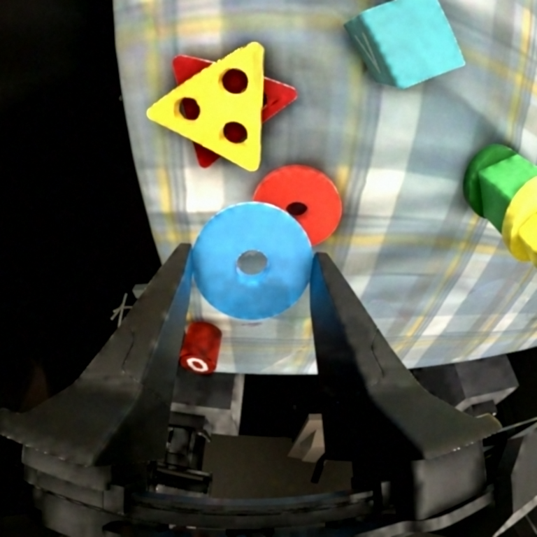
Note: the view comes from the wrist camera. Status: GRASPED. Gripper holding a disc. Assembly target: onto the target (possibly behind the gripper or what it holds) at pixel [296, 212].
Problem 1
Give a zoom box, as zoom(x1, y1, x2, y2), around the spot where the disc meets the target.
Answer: zoom(110, 130, 390, 410)
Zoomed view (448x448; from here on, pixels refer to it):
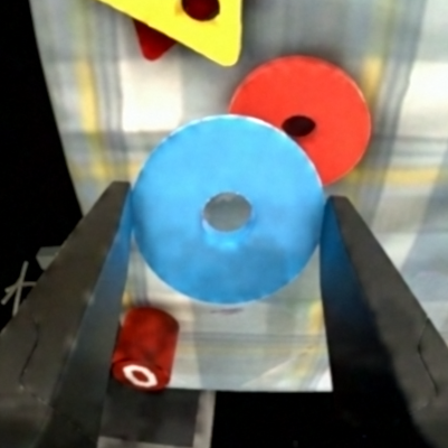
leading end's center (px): [227, 208]
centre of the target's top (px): [298, 132]
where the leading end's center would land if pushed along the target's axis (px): [238, 130]

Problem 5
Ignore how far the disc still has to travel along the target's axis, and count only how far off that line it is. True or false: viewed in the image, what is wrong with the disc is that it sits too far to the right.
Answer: False

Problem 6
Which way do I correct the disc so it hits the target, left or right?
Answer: right

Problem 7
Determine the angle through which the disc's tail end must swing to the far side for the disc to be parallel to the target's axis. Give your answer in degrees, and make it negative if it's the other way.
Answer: 23

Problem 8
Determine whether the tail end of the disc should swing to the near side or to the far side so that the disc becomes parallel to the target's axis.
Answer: far side

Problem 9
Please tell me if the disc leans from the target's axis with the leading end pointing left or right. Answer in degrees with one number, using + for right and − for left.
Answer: -7

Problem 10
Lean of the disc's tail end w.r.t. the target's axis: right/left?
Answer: right

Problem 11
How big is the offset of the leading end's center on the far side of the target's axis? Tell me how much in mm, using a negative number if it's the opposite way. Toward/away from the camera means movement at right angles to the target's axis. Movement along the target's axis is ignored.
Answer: 0

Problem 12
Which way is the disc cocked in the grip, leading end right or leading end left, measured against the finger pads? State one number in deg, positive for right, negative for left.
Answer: 0
